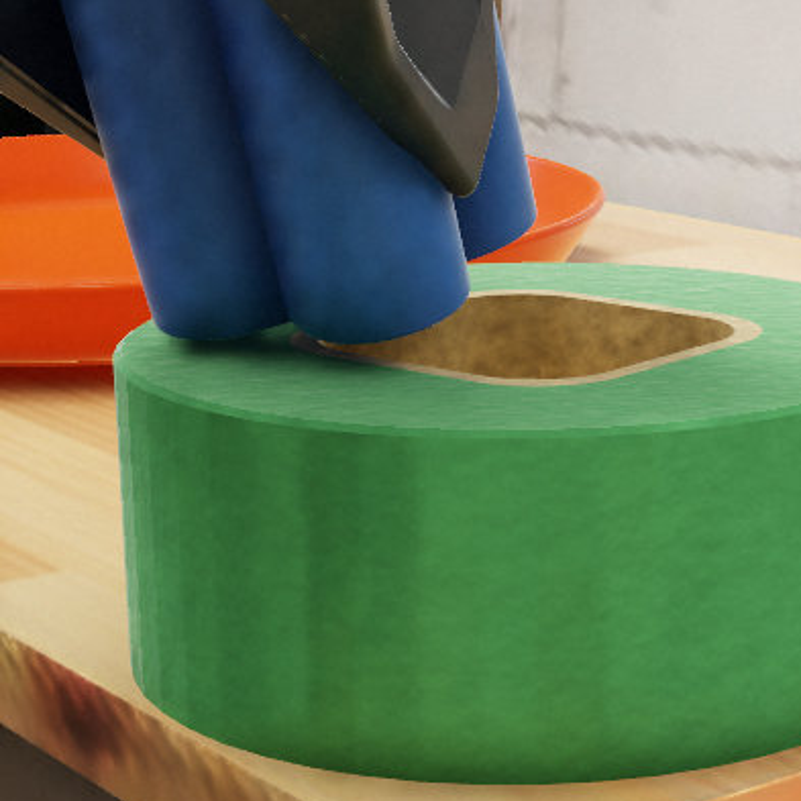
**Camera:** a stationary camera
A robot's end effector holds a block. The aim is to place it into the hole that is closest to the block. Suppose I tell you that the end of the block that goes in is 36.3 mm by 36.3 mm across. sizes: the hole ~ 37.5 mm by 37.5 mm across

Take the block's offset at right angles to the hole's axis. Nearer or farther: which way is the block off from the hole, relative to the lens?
Farther
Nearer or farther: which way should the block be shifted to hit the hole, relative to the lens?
Nearer
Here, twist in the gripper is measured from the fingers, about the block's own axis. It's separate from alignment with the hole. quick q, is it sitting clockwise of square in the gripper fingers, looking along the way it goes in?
no
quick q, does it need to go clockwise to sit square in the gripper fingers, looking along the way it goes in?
yes
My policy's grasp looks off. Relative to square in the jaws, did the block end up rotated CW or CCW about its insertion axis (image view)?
CCW
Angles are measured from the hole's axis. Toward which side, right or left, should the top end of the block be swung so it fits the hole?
right
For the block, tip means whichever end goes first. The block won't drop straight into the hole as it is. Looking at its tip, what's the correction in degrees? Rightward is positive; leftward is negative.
-10°
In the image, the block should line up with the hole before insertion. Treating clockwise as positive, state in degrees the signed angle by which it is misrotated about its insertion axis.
-16°
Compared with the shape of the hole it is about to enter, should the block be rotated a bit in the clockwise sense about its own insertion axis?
Yes
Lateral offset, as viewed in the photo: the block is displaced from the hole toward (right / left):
Left
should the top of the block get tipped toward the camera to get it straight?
no
